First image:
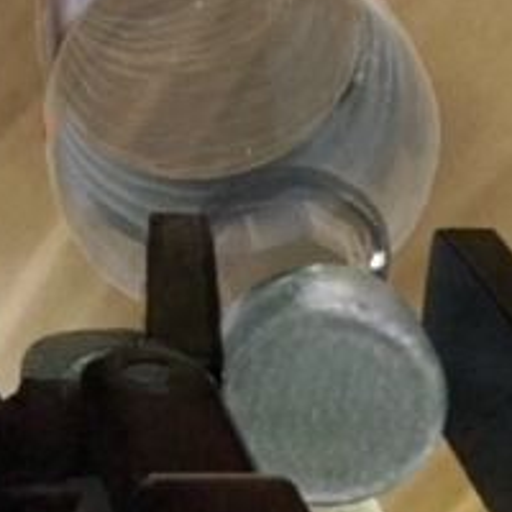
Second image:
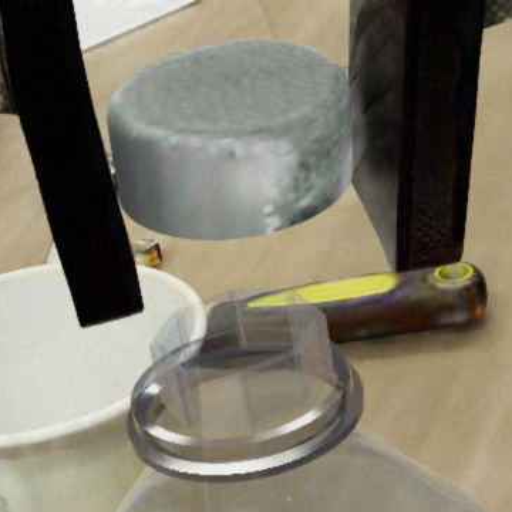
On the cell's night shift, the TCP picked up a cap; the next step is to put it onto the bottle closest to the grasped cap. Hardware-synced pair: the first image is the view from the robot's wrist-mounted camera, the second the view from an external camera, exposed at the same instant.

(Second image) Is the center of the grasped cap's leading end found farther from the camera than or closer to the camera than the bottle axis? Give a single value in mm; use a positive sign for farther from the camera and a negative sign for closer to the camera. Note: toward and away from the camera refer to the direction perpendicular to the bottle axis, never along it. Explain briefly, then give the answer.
The second image: leading end at (234, 179), bottle at (236, 330)
The first image: leading end at (317, 363), bottle at (297, 299)
Let g be the gap along the axis, d the offset away from the second image's camera, and s the offset to the right in the second image
s ≈ 3.0 mm
In the second image it looks 16.2 mm out along the axis: 0.87 g + 0.49 d = 16.2
In the first image it looks 0.0 mm across the axis (right is positive): -0.45 d - 0.89 s = 0.0
Solving: g = 22.0 mm, d = -5.9 mm
Answer: -5.9
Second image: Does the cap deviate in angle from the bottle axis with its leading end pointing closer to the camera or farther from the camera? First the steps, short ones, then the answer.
If it were straight, the cap would be seen about 66° from end-on
It's seen about 62° from end-on
Its back end leans 66 - 62 = 4° closer to the camera, so its leading end points farther from the camera
Answer: farther
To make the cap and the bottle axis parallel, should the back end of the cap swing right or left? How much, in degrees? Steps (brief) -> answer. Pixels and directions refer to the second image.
Leading end at (234, 179)
10 mm back along its center line: (223, 95)
If it were straight, that would be at (219, 93)
The difference has a component of 4.2 px right
At about 9.53 px/mm, that's 4.2 / 9.53 = 0.4 mm
Its back end leans asin(0.4 / 10) = 2° that way, so its leading end points left
Answer: left, 2 deg
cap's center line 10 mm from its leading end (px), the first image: (333, 413)
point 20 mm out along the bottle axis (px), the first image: (328, 395)
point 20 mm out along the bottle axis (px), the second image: (207, 179)
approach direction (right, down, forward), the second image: [0.21, 0.81, 0.54]
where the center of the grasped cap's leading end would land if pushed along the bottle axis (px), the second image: (265, 349)
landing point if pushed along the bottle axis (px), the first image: (283, 260)
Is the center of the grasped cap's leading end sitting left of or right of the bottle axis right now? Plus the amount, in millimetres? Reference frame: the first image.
0.0 mm
